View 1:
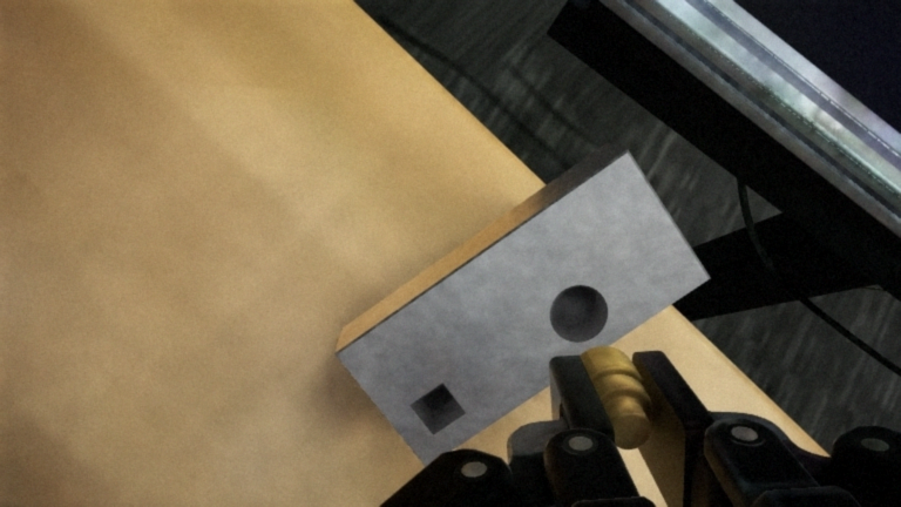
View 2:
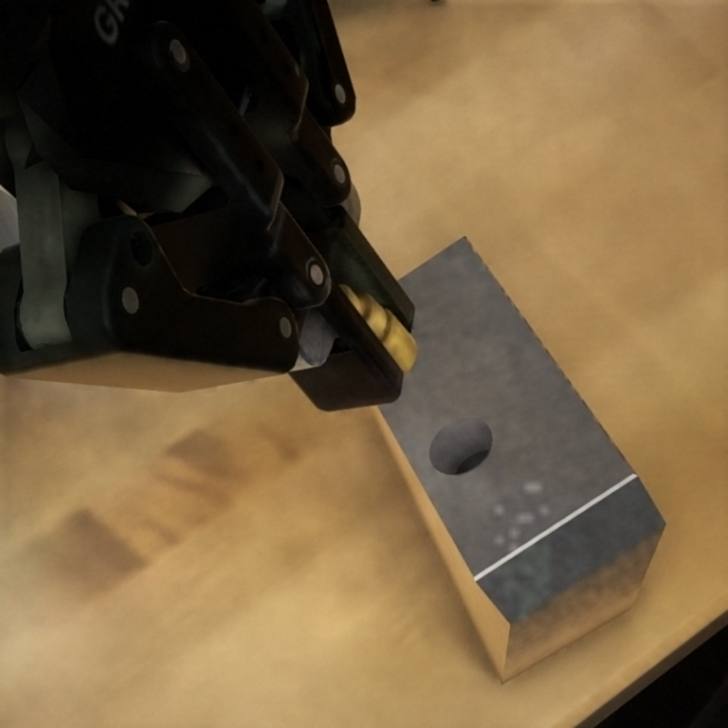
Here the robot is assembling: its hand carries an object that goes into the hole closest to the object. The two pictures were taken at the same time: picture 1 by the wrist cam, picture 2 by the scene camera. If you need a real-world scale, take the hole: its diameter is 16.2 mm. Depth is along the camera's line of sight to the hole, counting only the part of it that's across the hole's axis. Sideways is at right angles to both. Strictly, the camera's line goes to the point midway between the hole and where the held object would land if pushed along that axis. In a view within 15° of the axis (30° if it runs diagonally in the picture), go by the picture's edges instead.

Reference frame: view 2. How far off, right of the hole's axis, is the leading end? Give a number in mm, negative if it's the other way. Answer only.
-2.0
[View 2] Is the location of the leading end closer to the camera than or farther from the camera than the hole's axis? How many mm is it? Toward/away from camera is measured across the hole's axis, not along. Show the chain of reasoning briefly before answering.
View 2: leading end at (387, 361), hole at (460, 446)
View 1: leading end at (600, 376), hole at (578, 314)
Let g be the gap along the axis, d the offset away from view 2's camera, and s the offset to the right in view 2
s ≈ -2.0 mm
In view 2 it looks 25.0 mm out along the axis: 0.65 g + 0.76 d = 25.0
In view 1 it looks -3.9 mm across the axis (right is positive): -1.0 d - 0.08 s = -3.9
Solving: g = 33.7 mm, d = 4.1 mm
Answer: 4.1 mm farther
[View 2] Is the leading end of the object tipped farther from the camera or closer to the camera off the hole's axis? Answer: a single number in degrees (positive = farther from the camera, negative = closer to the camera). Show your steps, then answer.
Leading end at (387, 361)
10 mm back along its center line: (365, 335)
If it were straight, that would be at (368, 335)
The difference has a component of 1.1 px farther from the camera
At about 3.15 px/mm, that's 1.1 / 3.15 = 0.3 mm
Its back end leans asin(0.3 / 10) = 2° that way, so its leading end points closer to the camera
Answer: -2
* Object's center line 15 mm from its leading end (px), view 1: (618, 408)
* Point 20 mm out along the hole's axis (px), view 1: (595, 339)
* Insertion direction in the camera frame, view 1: [-0.04, -0.23, 0.97]
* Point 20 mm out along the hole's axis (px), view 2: (426, 399)
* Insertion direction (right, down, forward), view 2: [0.43, 0.57, 0.70]
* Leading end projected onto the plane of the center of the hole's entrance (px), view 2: (446, 440)
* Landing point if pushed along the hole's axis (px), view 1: (571, 328)
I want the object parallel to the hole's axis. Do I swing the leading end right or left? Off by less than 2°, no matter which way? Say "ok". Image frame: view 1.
ok
